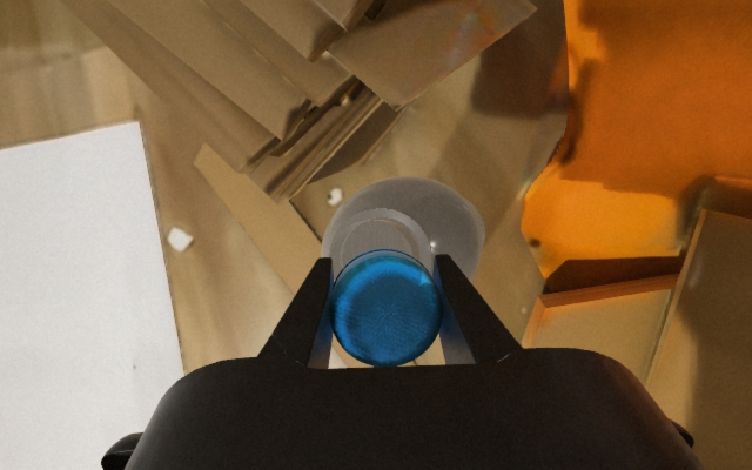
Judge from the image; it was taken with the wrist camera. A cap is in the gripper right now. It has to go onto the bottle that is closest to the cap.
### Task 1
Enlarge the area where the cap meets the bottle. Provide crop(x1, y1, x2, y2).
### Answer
crop(250, 150, 550, 450)
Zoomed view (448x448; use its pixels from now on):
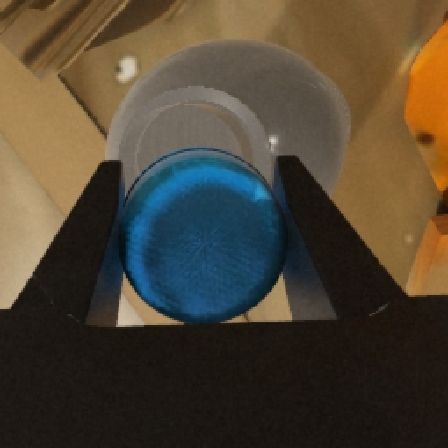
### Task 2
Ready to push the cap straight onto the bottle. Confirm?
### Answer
No. Swing the cap's back end 12° left, pivoting on its leading end. Shift the cap 5 mm left and 11 mm up in the image. Then guide it straight on.
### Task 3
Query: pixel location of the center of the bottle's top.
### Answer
(181, 167)
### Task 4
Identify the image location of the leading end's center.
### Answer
(200, 225)
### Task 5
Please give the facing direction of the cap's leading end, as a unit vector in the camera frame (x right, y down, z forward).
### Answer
[-0.04, -0.07, 1.00]
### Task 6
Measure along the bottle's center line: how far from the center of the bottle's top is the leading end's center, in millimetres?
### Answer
Unclear from nearly end-on: about 0 to 12 mm. A side view would settle it.
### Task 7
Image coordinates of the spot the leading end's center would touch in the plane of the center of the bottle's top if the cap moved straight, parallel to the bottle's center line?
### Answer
(203, 221)
